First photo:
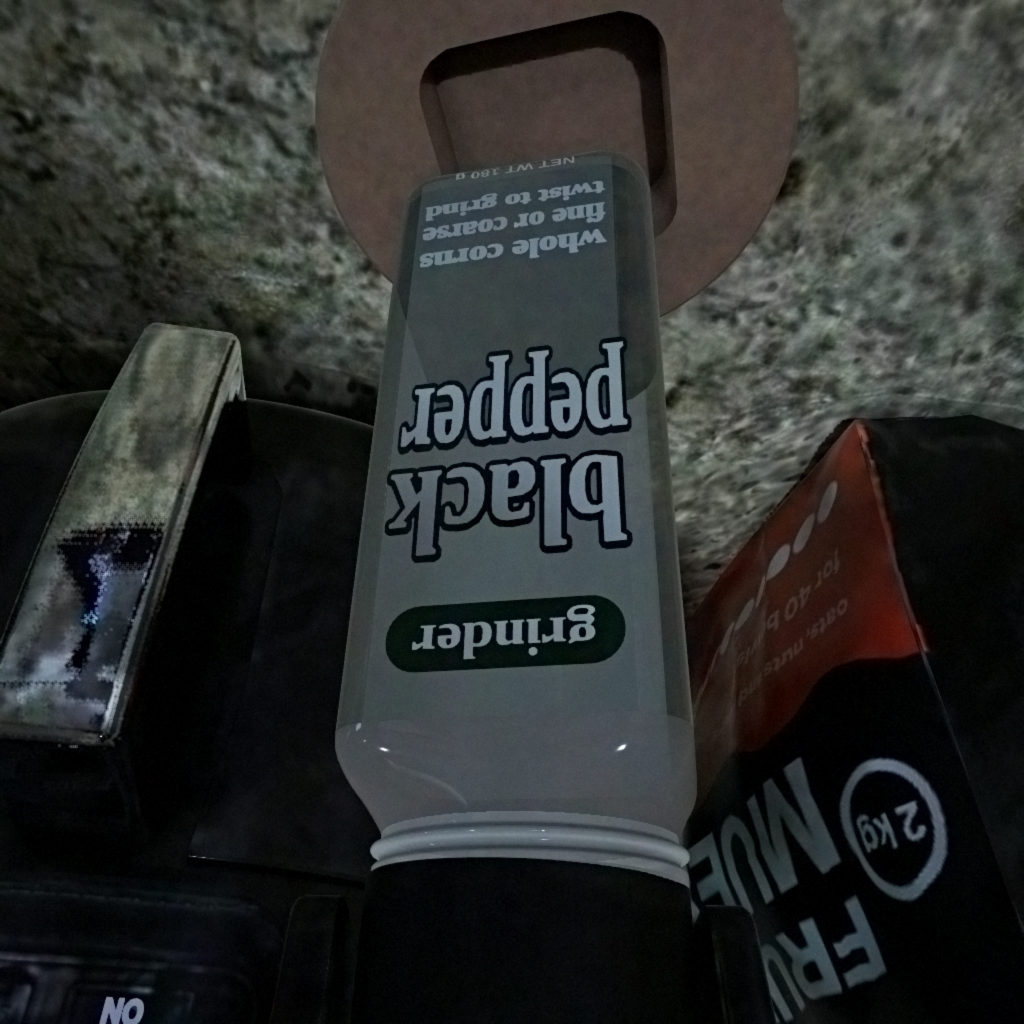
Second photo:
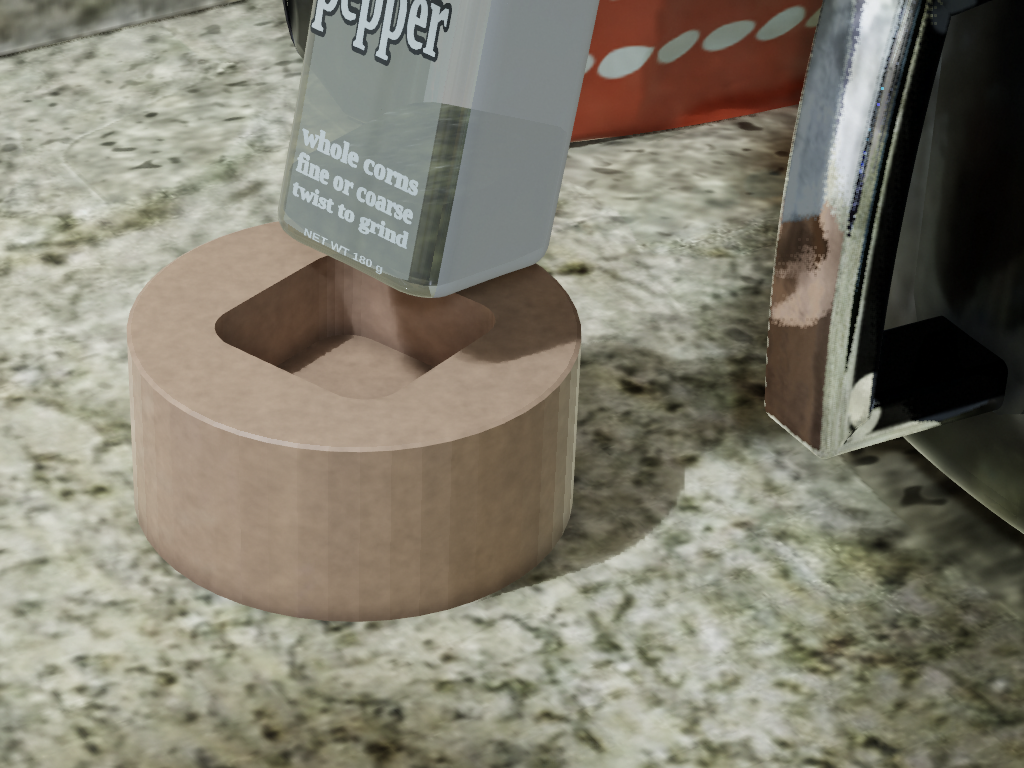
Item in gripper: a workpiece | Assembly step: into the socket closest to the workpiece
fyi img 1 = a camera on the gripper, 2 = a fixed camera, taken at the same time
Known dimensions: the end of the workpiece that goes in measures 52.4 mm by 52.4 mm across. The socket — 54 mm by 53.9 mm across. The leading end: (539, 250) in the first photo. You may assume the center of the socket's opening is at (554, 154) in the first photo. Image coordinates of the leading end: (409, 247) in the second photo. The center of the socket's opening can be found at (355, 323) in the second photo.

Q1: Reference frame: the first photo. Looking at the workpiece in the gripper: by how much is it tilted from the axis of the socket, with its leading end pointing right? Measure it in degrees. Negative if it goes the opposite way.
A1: 1
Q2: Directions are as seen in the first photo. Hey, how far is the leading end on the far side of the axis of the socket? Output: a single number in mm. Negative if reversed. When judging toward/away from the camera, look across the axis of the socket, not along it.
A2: 14
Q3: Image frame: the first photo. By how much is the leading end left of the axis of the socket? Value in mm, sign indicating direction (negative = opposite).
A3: 4
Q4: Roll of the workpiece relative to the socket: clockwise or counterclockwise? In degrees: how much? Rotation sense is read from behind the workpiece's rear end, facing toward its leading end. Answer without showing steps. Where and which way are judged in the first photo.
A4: 1° clockwise
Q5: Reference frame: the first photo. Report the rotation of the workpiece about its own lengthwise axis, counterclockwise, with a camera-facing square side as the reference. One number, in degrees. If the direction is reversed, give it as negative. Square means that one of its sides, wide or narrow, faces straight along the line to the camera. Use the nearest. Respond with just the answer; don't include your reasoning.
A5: 11
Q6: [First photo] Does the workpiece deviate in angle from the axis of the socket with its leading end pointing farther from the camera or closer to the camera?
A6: closer
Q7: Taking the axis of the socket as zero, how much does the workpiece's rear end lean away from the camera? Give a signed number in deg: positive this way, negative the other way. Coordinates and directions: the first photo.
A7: 11
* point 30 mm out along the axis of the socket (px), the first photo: (556, 222)
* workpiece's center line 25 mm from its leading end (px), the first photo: (538, 332)
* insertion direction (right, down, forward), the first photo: [0.02, -0.75, 0.66]
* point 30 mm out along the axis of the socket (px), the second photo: (355, 214)
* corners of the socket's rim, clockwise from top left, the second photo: (195, 329), (342, 244), (512, 317), (369, 409)
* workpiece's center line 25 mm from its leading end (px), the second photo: (426, 150)
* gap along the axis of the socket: 18 mm
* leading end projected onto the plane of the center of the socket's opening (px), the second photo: (408, 311)
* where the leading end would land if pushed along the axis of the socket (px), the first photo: (539, 209)
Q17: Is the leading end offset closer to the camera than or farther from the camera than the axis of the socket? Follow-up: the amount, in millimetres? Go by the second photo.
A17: 6 mm farther
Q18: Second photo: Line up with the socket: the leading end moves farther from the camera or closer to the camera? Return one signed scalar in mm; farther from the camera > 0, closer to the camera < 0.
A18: -6
